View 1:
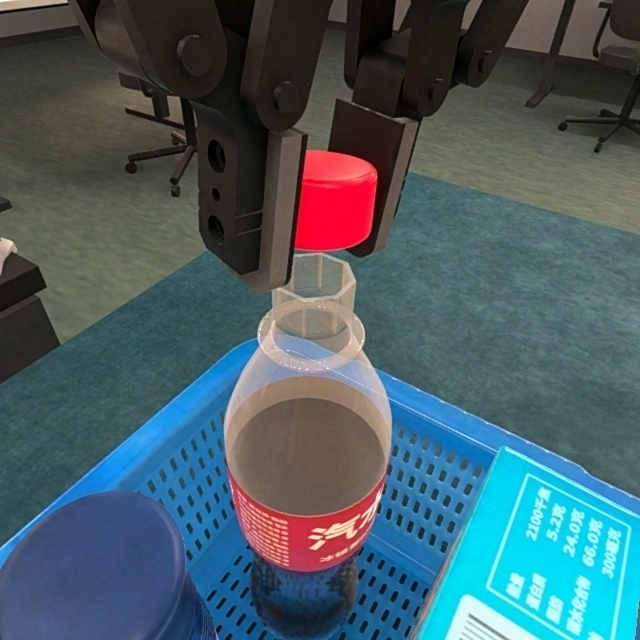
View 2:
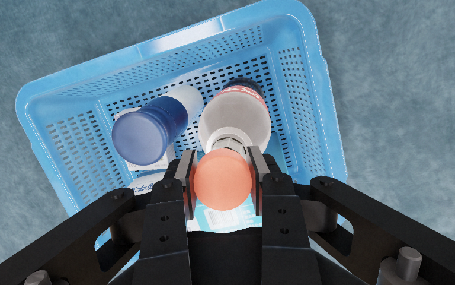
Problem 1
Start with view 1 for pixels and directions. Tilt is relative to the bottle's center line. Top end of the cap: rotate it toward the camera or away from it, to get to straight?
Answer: Toward
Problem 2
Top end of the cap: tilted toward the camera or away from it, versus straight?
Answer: Away
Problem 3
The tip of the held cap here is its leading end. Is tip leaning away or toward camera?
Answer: toward
